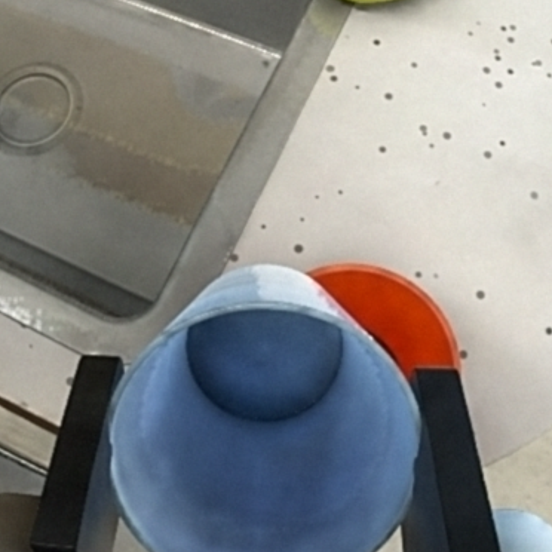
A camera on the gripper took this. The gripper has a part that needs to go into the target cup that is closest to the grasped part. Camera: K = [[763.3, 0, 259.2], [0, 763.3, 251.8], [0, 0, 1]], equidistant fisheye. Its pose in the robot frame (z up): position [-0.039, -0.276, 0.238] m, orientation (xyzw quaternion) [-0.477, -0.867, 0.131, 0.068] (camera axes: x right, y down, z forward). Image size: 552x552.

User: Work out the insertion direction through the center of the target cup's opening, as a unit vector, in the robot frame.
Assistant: [0.00, 0.00, -1.00]
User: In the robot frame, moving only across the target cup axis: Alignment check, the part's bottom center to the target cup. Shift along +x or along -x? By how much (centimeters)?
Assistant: -x, 1.00 cm
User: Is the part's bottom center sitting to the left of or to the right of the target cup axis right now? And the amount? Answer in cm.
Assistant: left, 2.31 cm
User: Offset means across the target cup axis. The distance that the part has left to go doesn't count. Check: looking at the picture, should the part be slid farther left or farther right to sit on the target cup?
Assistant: Farther right
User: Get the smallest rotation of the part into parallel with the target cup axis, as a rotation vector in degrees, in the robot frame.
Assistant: [13, -21, 0]
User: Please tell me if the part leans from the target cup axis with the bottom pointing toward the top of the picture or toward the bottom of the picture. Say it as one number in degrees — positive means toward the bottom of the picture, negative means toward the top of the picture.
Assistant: -25
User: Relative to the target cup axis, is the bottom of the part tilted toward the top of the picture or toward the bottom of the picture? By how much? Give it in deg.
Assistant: up, 25°
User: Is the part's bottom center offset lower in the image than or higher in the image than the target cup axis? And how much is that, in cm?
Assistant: higher, 0.28 cm
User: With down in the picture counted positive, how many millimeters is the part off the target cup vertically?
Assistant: -2.8 mm
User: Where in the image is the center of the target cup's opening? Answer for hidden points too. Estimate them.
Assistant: (353, 370)
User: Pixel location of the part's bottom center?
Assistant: (264, 345)
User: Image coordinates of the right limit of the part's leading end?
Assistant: (346, 344)
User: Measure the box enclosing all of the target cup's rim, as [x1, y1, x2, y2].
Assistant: [249, 270, 453, 473]
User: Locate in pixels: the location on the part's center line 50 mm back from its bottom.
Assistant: (263, 422)
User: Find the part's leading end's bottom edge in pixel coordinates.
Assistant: (264, 422)
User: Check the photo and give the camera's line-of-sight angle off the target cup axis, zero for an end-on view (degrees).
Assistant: 10°
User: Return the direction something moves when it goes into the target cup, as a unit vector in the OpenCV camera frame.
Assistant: [0.01, 0.29, 0.96]
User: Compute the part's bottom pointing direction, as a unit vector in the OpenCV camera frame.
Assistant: [0.01, -0.14, 0.99]
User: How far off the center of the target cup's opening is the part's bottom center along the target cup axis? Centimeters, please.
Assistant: Hard to tell from nearly end-on: roughly 1.60 to 3.70 cm. A look from the side would settle it.
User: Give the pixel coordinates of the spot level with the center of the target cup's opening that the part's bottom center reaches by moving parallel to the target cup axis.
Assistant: (264, 360)
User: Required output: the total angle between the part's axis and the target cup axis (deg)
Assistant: 25°
